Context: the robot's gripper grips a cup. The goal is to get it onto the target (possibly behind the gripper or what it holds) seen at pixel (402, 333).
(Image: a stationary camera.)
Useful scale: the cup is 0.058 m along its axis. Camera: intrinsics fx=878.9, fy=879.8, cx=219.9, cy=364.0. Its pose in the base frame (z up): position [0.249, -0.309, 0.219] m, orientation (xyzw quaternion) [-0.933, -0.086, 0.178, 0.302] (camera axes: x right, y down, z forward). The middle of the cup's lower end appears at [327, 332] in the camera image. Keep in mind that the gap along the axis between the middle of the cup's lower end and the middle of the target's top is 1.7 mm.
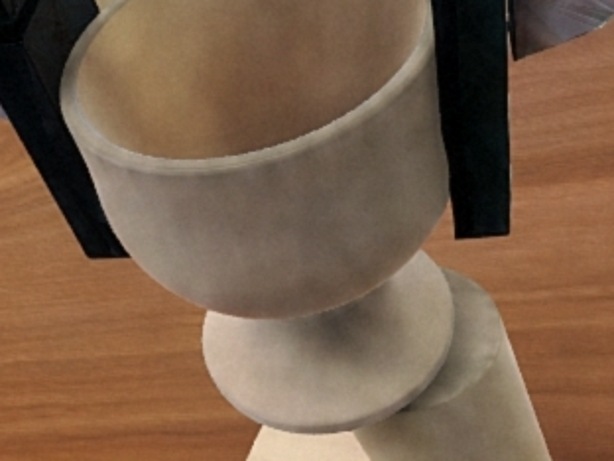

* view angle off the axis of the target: 39 degrees
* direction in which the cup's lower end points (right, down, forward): [0.26, 0.58, 0.77]
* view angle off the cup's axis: 39 degrees
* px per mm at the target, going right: 6.2
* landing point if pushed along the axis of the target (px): [329, 338]
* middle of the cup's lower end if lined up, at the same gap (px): [401, 326]
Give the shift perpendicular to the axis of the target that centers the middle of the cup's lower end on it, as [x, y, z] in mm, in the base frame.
[12.1, 1.8, 0.0]
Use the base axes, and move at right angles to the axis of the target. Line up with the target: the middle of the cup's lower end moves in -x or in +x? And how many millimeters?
12.1 mm +x
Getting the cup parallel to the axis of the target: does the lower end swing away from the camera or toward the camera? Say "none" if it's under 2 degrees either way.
none
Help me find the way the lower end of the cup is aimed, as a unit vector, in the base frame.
[-0.02, 0.02, -1.00]
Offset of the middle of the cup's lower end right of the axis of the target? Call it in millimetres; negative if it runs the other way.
-11.9
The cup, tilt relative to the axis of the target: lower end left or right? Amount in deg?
1 degree left
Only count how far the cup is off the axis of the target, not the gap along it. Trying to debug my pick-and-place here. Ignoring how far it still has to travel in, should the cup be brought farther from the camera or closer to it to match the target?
Closer
